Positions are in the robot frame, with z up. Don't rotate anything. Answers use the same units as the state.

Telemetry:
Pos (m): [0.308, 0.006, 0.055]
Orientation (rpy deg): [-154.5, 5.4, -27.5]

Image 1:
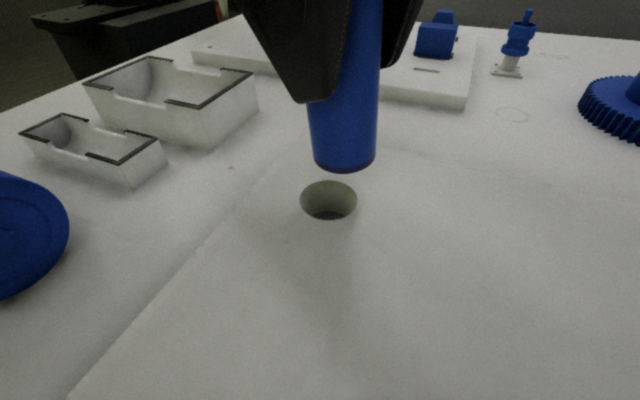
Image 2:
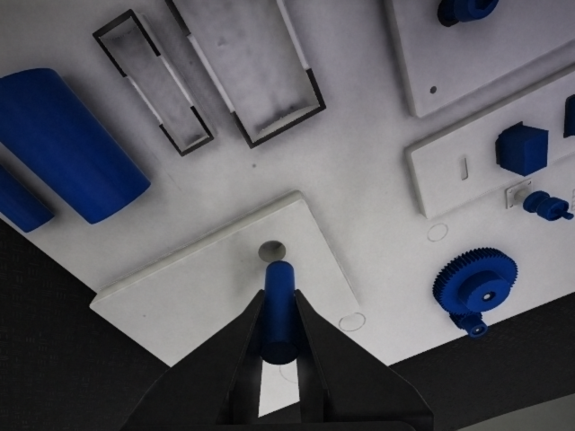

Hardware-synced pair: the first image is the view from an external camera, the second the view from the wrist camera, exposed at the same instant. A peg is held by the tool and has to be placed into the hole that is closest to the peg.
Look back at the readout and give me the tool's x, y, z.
[0.308, 0.006, 0.055]

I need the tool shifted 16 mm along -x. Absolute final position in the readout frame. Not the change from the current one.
[0.292, 0.006, 0.055]
